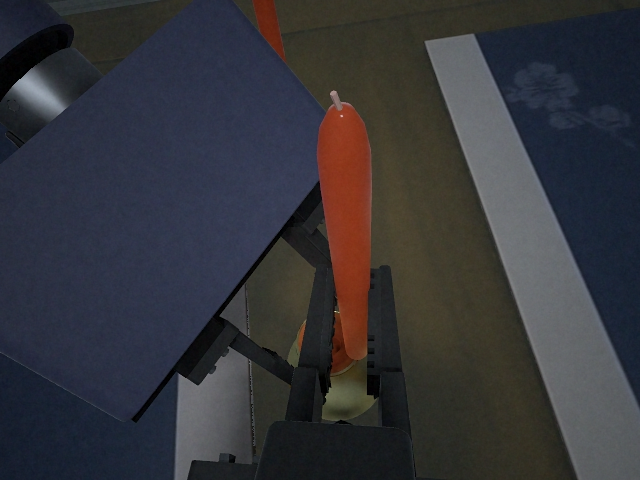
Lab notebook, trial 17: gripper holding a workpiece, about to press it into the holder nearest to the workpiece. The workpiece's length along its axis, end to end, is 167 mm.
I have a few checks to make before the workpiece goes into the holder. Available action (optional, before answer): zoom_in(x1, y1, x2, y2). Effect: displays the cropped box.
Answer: zoom_in(240, 270, 420, 450)
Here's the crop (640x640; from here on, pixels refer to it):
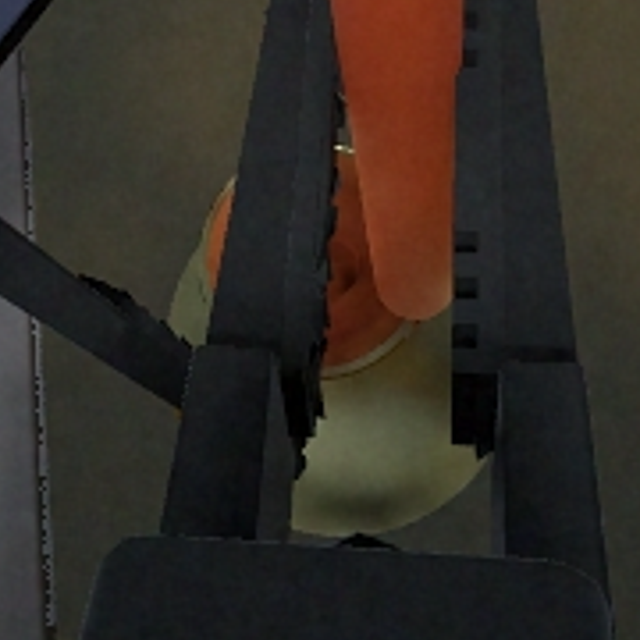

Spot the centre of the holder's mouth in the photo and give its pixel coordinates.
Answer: [315, 255]

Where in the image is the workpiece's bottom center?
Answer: [415, 280]

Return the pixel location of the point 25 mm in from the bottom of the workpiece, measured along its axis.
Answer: [412, 234]

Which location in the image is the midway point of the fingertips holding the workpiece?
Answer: [403, 36]

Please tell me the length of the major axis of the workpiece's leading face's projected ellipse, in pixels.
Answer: 82

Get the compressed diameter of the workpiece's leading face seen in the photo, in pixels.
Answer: 80

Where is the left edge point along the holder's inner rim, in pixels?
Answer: [211, 257]

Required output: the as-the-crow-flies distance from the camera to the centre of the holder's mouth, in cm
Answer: 22.2 cm

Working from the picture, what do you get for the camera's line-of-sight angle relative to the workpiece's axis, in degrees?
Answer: 13

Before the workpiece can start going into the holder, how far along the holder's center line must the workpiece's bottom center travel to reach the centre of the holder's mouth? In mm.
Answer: Hard to tell when looking along the axis: roughly 0 to 8 mm. A side view would settle it.

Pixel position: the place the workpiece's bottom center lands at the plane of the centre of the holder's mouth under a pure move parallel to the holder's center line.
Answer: [415, 284]

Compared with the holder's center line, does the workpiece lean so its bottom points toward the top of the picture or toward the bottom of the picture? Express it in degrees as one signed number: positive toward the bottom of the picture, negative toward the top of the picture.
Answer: 1

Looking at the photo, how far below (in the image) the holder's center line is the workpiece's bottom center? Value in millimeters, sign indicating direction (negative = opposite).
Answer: 4.5

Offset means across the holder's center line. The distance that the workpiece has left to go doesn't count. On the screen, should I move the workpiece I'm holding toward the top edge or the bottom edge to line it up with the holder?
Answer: top

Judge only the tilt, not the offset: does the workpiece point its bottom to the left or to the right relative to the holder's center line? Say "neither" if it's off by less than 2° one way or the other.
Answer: neither

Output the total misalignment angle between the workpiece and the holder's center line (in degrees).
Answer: 1
